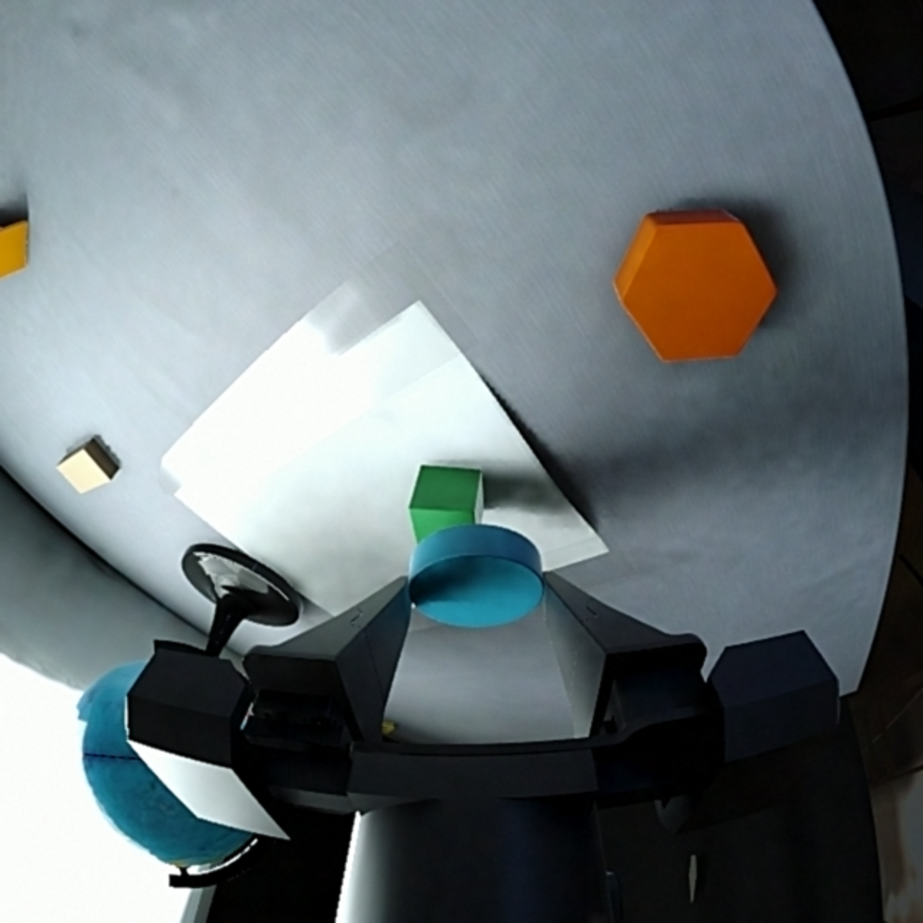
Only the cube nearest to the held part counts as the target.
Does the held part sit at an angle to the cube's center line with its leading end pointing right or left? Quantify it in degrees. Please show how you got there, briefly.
Leading end at [475, 565]
10 mm back along its center line: [476, 586]
If it were straight, that would be at [472, 586]
The difference has a component of 3.1 px right
At about 2.62 px/mm, that's 3.1 / 2.62 = 1.2 mm
Its rear end leans asin(1.2 / 10) = 7° that way, so its leading end points left
Answer: 7° left
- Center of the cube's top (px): [443, 531]
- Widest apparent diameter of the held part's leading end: 130 px
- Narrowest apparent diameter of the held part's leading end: 76 px
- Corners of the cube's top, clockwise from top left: [406, 507], [475, 512], [478, 553], [416, 549]
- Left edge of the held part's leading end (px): [410, 559]
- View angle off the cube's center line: 52°
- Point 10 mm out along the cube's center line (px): [439, 551]
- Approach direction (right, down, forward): [0.14, -0.67, 0.73]
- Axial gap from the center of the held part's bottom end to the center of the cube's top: 13.4 mm
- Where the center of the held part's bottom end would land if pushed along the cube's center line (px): [479, 538]
